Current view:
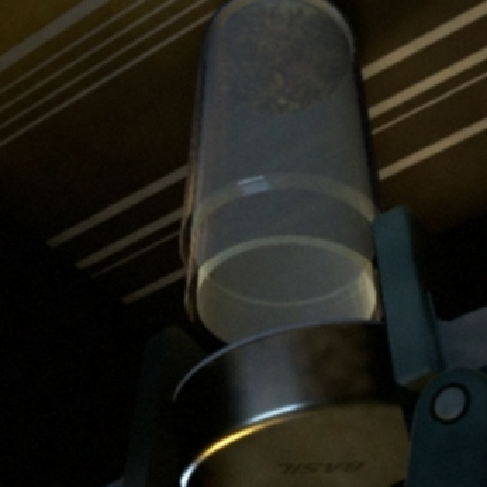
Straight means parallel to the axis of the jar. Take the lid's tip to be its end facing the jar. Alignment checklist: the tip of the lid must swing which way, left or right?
right
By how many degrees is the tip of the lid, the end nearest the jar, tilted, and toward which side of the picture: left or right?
9° to the left
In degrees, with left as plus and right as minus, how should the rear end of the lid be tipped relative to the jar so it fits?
+9°
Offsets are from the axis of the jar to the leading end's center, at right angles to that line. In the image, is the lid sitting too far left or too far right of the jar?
Right
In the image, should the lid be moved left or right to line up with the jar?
Left
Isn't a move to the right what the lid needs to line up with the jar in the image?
No
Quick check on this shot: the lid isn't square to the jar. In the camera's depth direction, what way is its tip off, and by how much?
Toward the camera, 8°
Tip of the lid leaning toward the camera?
Yes
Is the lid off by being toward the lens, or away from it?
Toward the lens, 4.9 mm.
